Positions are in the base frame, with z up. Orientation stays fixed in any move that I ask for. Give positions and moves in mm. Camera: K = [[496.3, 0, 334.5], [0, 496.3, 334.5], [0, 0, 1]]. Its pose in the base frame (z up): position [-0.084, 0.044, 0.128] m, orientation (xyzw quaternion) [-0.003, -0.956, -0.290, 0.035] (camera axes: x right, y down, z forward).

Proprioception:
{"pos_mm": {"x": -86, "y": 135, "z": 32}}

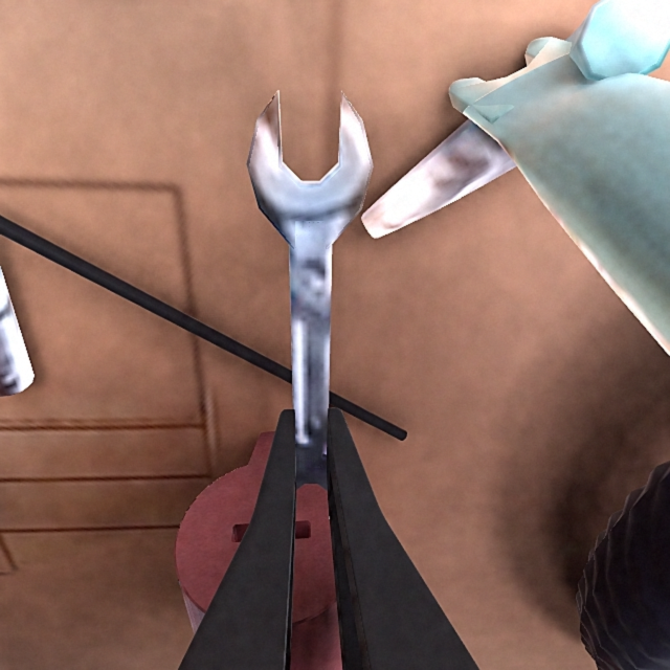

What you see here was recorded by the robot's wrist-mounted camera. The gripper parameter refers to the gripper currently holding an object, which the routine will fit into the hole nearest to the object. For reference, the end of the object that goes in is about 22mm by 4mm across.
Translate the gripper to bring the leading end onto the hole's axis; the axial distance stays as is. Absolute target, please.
{"x": -74, "y": 135, "z": 29}
